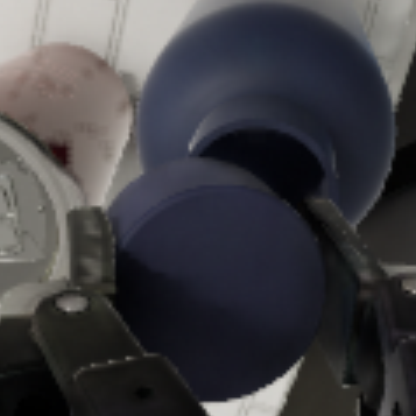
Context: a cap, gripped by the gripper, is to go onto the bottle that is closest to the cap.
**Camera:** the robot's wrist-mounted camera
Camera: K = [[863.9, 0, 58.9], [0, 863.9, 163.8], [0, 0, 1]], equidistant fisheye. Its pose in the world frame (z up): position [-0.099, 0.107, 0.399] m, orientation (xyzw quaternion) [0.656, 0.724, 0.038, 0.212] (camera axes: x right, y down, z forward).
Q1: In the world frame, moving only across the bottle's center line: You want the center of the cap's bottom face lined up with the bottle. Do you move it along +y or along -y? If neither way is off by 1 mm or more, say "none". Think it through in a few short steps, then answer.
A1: Move right ≈ 11.1 mm, along [0.06, 1.00, 0.00]
Move farther from the camera ≈ -9.1 mm, along [1.00, -0.06, 0.00]
y: 11.1 × 1.0 + -9.1 × -0.06 = 11.6 mm
Answer: +y

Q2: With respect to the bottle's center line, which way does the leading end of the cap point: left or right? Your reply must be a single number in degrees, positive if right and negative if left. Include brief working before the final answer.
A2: Leading end at (193, 255)
20 mm back along its center line: (211, 287)
If it were straight, that would be at (180, 301)
The difference has a component of 26.7 px right
At about 5.28 px/mm, that's 26.7 / 5.28 = 5.1 mm
Its rear end leans asin(5.1 / 20) = 15° that way, so its leading end points left
Answer: -15

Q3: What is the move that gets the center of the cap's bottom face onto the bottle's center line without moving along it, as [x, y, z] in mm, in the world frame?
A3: [-8.4, 11.6, 0.0]

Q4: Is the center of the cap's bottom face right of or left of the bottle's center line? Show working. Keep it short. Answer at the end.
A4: Leading end at (193, 255), bottle at (257, 196)
Gap along the axis ≈ 17.1 mm
Pushed straight on, it lands at (202, 223)
Its miss has a component of 48.9 px left
Scale that way ≈ 4.42 px/mm
Offset = 48.9 / 4.42 = 11.1 mm
Answer: Left

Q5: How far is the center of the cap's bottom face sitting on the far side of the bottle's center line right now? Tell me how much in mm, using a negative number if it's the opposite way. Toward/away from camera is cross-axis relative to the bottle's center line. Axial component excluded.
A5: 9.1

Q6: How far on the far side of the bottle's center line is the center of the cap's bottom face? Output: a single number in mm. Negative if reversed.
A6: 9.1

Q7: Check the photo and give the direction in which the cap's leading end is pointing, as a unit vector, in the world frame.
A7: [0.17, -0.26, -0.95]

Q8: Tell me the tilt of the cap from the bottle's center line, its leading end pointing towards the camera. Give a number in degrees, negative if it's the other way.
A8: -11

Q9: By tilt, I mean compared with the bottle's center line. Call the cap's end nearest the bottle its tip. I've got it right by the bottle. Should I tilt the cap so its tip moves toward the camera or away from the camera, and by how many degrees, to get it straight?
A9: Tip toward the camera, 11°

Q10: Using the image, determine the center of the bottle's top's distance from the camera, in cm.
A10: 19.4 cm

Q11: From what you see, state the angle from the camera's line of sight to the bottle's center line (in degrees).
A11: 22

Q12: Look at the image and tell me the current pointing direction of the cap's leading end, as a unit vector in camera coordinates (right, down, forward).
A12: [-0.02, -0.19, 0.98]

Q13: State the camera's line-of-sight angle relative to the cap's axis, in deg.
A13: 20
